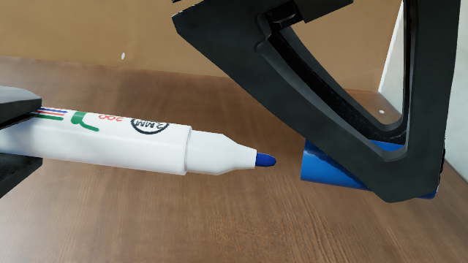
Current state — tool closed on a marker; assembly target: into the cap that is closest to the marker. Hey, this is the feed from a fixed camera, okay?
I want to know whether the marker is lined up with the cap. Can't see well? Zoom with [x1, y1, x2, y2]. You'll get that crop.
[200, 100, 350, 250]
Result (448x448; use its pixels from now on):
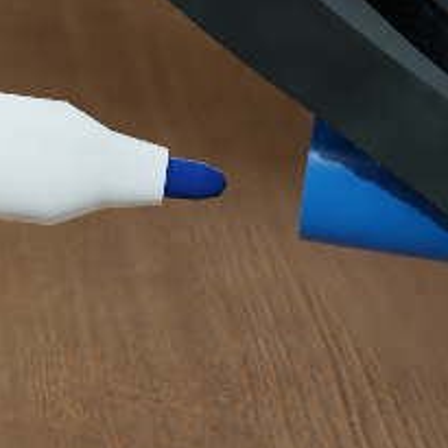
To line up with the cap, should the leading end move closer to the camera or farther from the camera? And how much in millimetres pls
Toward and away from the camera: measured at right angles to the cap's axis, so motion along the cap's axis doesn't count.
Can't tell exactly from this view: somewhere between 9.0 mm closer and 13.0 mm farther. A closer look or another angle would help.
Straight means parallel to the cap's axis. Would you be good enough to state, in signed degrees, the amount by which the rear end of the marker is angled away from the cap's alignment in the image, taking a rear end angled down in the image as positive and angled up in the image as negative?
+2°
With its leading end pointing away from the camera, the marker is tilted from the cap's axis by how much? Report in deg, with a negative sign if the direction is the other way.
8
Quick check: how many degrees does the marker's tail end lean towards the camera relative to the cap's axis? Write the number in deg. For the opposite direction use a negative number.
8
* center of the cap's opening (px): (310, 165)
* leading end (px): (227, 184)
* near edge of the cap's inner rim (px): (307, 164)
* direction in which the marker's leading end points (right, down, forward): [0.99, 0.13, -0.03]
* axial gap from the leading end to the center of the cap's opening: 8.1 mm
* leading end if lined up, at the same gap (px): (231, 153)
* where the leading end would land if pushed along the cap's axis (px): (306, 197)
